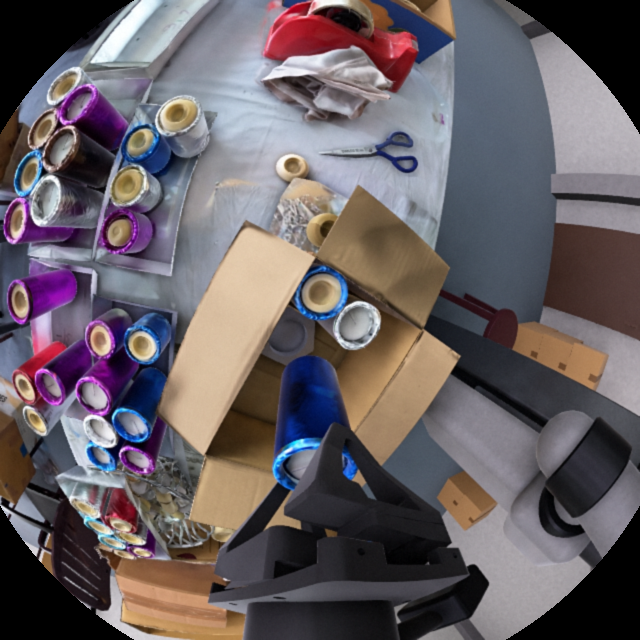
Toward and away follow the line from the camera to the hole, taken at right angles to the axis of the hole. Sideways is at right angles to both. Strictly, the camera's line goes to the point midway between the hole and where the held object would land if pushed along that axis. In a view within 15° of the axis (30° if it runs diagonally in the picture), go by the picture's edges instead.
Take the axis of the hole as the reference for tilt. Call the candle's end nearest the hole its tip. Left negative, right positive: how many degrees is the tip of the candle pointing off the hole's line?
12.7°
